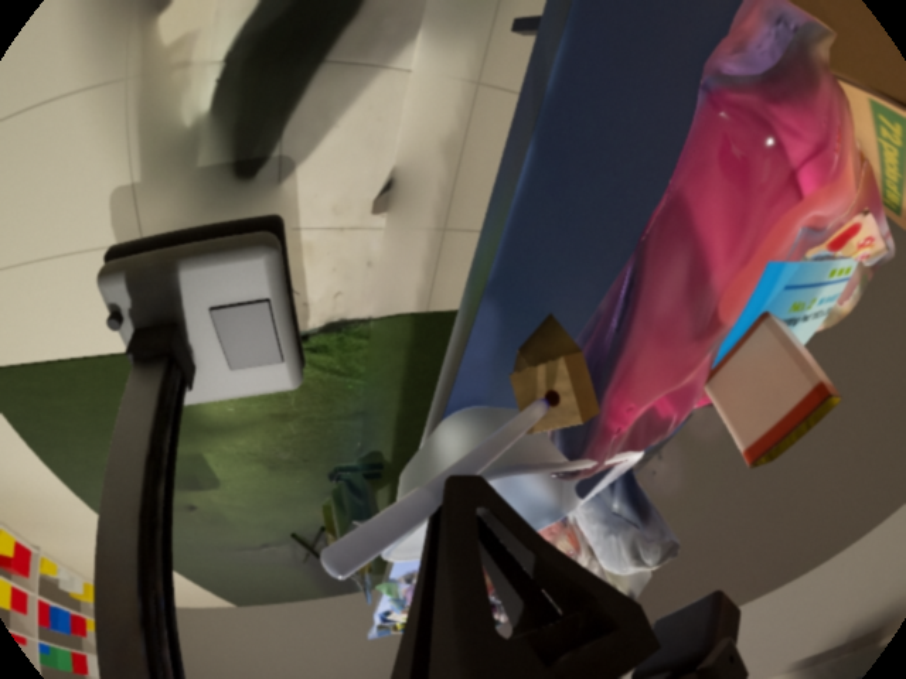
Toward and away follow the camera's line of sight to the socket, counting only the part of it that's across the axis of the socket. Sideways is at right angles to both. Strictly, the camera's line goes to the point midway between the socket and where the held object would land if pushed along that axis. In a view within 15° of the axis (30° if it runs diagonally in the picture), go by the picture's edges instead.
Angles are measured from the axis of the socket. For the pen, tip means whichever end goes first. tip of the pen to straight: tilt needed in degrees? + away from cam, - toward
-4.7°
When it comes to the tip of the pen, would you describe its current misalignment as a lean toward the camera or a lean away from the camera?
Away
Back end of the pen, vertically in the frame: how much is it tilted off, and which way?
9.2°, down
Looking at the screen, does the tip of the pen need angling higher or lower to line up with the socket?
Lower
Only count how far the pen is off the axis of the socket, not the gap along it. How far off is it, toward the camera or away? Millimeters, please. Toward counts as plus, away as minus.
-4.8 mm
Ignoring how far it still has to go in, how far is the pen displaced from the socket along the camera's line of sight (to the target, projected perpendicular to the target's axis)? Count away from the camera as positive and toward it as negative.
+4.8 mm
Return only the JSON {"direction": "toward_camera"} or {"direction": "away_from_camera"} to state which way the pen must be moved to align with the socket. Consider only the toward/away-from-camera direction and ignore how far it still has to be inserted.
{"direction": "toward_camera"}
